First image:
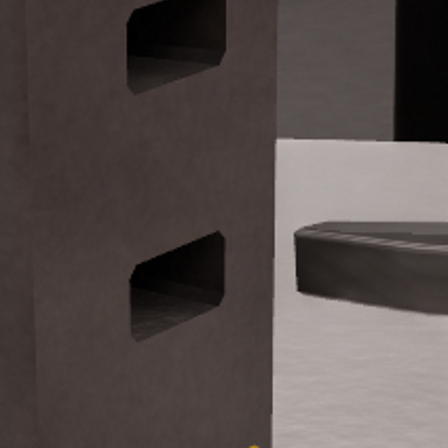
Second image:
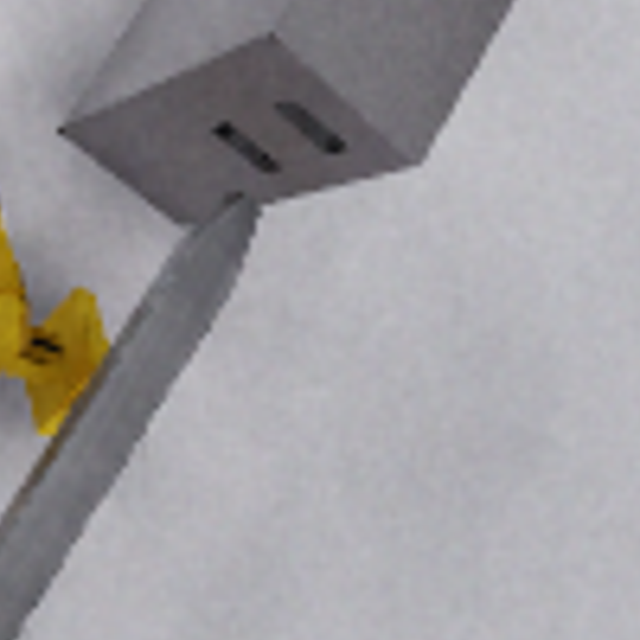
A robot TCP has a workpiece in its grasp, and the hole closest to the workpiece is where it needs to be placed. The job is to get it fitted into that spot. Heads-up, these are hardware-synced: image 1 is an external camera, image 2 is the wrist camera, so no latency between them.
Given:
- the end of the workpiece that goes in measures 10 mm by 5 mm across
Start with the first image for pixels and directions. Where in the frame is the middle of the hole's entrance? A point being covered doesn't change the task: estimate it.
(178, 286)
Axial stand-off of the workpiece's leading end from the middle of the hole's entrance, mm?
8.2 mm
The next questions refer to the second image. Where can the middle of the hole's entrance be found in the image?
(246, 148)
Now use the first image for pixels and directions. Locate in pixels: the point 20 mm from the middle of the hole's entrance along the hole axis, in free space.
(440, 345)
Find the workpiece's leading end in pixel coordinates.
(307, 257)
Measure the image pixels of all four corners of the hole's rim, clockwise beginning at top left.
(129, 267), (225, 227), (224, 303), (130, 346)
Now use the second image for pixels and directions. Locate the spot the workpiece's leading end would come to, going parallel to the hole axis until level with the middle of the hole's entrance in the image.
(271, 158)
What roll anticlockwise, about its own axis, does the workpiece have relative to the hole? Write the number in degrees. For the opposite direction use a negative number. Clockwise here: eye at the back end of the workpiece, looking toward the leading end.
-6
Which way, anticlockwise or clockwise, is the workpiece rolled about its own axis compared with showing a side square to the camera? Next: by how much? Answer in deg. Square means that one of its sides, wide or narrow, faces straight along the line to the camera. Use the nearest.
Unclear from this view: somewhere between 57 deg clockwise and 12 deg clockwise. A closer look or another angle would help.
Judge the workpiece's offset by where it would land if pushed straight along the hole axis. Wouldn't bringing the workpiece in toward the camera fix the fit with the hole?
No
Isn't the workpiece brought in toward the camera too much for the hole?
Yes
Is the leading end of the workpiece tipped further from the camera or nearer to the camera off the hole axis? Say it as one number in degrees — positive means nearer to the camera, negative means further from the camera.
-9
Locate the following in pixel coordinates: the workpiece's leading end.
(246, 200)
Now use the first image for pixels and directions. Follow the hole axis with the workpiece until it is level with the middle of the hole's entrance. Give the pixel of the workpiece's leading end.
(206, 237)
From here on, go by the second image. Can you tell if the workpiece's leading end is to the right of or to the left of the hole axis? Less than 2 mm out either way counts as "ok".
Right
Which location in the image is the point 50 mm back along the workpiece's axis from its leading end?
(81, 462)
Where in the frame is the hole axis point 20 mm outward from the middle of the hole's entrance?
(181, 251)
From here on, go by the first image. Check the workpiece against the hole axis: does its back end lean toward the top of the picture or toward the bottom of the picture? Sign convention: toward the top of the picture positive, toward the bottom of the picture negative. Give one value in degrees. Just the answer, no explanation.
6
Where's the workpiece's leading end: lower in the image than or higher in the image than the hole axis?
Higher
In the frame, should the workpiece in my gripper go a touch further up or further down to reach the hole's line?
down
